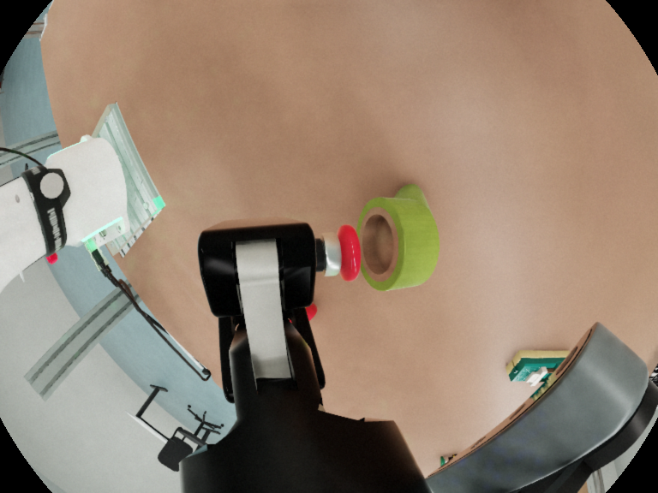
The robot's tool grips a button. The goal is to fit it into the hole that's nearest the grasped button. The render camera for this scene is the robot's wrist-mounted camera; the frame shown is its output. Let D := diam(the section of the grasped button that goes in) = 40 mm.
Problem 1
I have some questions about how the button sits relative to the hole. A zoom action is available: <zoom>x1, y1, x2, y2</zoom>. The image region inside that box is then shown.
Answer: <zoom>290, 180, 440, 330</zoom>
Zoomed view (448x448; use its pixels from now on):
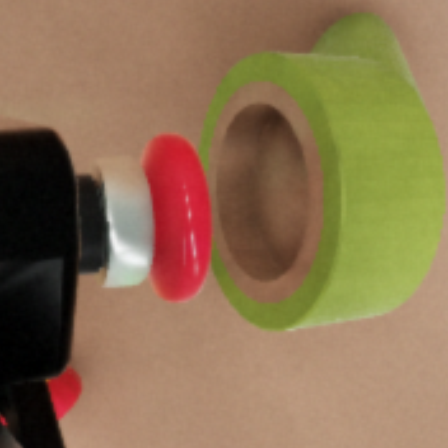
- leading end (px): [191, 216]
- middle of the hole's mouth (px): [258, 192]
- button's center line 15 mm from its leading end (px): [129, 220]
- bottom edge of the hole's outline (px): [262, 281]
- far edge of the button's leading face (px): [168, 216]
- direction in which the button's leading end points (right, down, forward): [0.97, -0.06, 0.22]
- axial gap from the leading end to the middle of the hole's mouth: 1.71 cm
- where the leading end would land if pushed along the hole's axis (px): [253, 212]

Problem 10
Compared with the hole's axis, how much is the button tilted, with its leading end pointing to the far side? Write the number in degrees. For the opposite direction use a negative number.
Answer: -8

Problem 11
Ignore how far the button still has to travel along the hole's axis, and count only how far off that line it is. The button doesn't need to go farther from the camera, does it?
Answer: No, it doesn't.

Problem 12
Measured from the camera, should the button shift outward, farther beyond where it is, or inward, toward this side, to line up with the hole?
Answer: Inward
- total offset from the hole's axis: 0.57 cm
